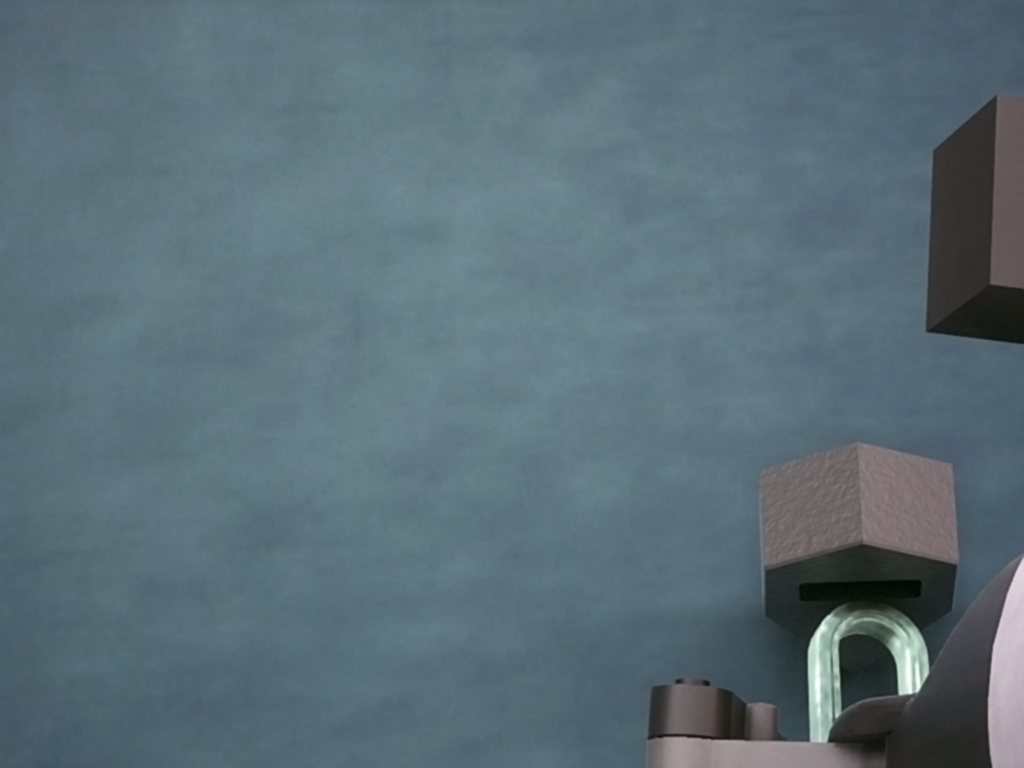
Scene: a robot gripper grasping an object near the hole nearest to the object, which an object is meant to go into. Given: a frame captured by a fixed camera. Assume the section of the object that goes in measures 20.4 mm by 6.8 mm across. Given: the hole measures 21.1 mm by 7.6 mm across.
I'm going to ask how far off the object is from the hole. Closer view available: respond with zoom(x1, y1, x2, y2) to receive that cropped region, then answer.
zoom(780, 530, 990, 740)
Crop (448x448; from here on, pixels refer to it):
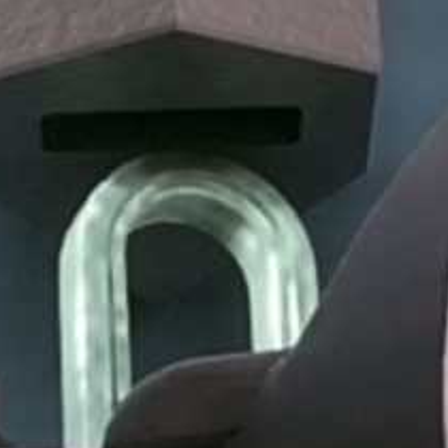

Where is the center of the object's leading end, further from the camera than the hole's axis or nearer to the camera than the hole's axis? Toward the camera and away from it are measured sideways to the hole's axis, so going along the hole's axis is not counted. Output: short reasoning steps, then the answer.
Leading end at x=182, y=164, hole at x=170, y=129
Gap along the axis ≈ 0.3 mm
Pushed straight in, it lands at x=181, y=161
Its miss has a component of 32.3 px further from the camera
Scale that way ≈ 5.13 px/mm
Offset = 32.3 / 5.13 = 6.3 mm
So: Further

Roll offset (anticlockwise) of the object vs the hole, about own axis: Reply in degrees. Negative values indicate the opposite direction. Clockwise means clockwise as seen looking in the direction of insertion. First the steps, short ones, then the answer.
Across its leading end, its midline runs from x=120, y=157 to x=243, y=171
Matched to the hole, that would run from x=117, y=166 to x=246, y=163
So it's rolled about 16° clockwise
So: -16

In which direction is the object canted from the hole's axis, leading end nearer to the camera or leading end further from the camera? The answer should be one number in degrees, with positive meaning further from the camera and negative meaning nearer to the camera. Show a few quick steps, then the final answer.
If it were straight, the object would be seen about 66° from end-on
It's seen about 63° from end-on
Its tail end leans 66 - 63 = 3° nearer to the camera, so its leading end points further from the camera
So: 3

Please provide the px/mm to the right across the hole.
12.4

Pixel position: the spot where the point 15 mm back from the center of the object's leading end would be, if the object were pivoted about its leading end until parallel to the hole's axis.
x=191, y=333

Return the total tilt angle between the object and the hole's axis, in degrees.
2 deg
